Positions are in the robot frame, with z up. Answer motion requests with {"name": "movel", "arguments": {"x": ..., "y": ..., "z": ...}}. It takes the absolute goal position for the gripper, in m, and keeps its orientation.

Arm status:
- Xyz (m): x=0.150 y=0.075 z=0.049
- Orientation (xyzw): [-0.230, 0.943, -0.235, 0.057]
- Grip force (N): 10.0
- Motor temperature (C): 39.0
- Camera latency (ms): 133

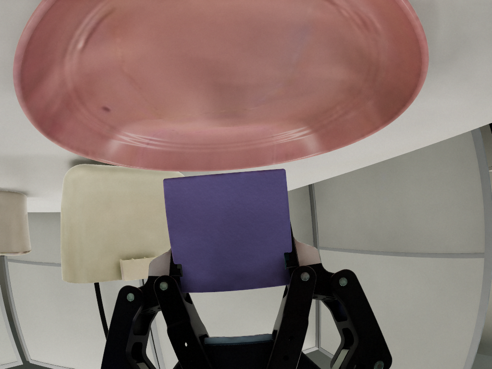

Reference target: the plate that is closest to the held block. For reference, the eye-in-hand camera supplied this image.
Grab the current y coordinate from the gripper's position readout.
0.075 m
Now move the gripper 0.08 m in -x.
{"name": "movel", "arguments": {"x": 0.070, "y": 0.075, "z": 0.049}}
